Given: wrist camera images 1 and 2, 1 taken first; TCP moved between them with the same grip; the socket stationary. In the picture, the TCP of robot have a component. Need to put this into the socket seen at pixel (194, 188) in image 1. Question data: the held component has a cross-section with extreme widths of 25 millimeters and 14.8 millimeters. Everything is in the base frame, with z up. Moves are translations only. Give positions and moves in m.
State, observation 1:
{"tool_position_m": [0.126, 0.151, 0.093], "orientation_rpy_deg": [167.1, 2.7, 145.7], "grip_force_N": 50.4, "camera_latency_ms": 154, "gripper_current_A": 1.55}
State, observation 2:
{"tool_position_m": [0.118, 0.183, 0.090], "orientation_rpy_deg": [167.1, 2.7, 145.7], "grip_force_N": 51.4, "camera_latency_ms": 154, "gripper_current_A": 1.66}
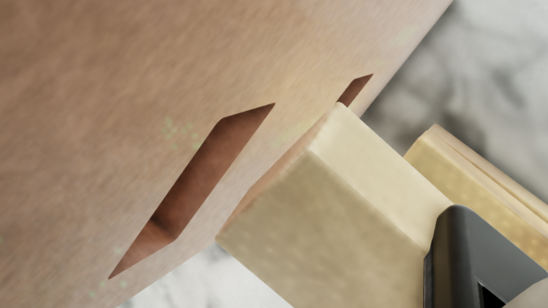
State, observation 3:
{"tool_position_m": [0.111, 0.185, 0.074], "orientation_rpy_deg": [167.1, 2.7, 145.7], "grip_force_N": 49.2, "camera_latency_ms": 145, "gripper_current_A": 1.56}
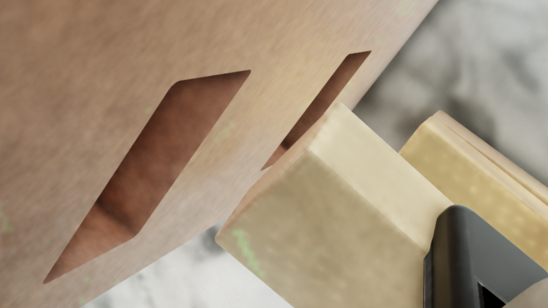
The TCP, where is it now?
[0.111, 0.185, 0.074]
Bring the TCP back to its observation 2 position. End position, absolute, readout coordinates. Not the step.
[0.118, 0.183, 0.090]
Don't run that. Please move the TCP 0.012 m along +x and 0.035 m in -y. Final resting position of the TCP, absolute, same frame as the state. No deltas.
[0.123, 0.150, 0.074]
